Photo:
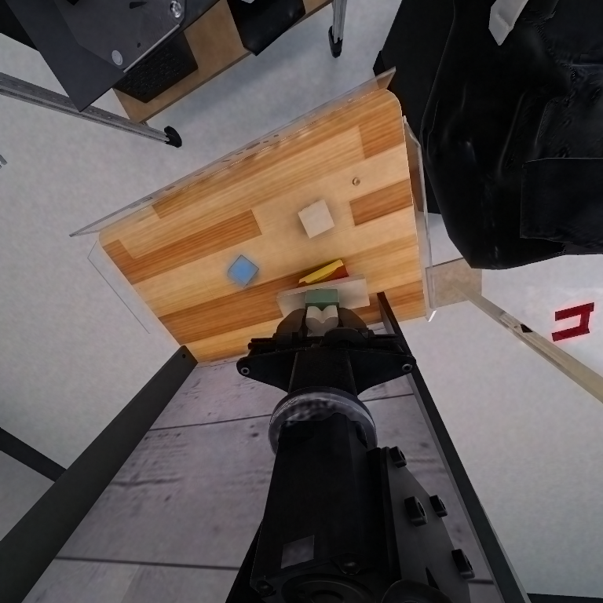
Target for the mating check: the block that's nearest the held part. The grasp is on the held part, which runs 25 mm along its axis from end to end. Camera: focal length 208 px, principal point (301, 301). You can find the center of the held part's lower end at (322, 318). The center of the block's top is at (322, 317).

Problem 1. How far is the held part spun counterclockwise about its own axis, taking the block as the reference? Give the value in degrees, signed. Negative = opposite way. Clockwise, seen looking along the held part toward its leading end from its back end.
-0.3

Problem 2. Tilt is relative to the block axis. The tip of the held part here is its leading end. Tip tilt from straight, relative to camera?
9.5° away from the camera.

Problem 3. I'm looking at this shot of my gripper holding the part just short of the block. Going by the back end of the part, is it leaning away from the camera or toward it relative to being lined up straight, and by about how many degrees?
Toward the camera, 9.5°

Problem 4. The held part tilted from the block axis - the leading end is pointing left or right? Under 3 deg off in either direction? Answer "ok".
ok
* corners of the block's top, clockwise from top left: (305, 303), (339, 302), (339, 330), (307, 330)
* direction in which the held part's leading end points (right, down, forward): [0.09, -0.31, 0.94]
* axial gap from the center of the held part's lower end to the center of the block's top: 0.002 m
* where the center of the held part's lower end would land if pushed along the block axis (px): (322, 317)
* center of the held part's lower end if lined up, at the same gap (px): (322, 318)
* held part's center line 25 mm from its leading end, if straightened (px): (321, 336)
